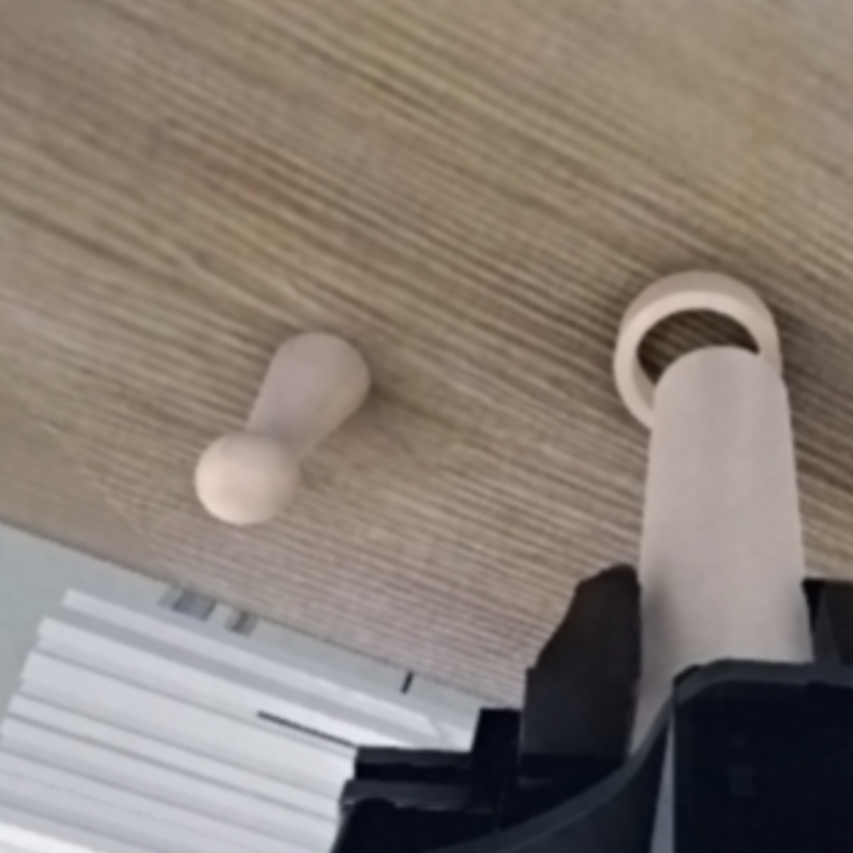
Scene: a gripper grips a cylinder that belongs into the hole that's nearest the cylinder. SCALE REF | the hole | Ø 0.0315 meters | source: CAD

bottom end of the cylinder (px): (721, 402)
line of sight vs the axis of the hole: 24.4°
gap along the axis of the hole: 30.1 mm
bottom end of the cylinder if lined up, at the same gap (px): (698, 426)
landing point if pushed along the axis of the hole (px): (718, 348)
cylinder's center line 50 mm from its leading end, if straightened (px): (726, 526)
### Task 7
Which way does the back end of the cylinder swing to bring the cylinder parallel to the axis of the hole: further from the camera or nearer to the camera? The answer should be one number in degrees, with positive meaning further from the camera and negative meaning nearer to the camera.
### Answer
-7.8
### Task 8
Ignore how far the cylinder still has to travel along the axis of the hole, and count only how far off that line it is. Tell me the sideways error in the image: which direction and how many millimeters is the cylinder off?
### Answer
Right, 5.1 mm
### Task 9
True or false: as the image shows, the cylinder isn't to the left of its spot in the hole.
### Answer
True
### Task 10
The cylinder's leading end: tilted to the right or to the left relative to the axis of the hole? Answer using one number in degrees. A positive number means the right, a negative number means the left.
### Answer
1.0
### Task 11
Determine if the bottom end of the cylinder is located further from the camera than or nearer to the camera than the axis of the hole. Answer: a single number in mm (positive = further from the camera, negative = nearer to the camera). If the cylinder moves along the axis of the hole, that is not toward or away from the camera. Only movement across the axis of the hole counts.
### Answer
-5.6
